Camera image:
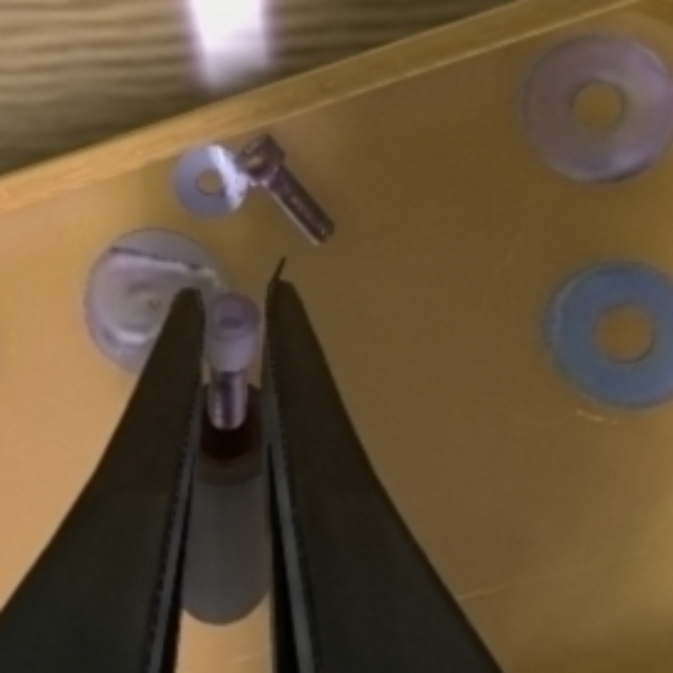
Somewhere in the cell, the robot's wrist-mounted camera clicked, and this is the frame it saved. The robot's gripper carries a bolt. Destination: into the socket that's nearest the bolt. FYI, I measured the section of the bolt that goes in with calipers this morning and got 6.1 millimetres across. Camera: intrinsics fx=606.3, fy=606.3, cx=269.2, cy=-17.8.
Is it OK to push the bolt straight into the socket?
Not yet. Swing the bolt's rear end 8° to the far side, pivoting on its leading end. Then push it straight in.
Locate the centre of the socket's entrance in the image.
(226, 428)
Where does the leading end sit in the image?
(227, 412)
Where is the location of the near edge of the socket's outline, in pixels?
(224, 460)
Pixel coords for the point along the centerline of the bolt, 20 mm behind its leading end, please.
(230, 326)
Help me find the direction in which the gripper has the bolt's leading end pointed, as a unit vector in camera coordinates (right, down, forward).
[-0.05, 0.93, 0.36]
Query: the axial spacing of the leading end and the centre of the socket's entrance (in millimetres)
3.4 mm
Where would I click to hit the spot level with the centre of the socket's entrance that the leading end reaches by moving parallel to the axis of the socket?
(226, 428)
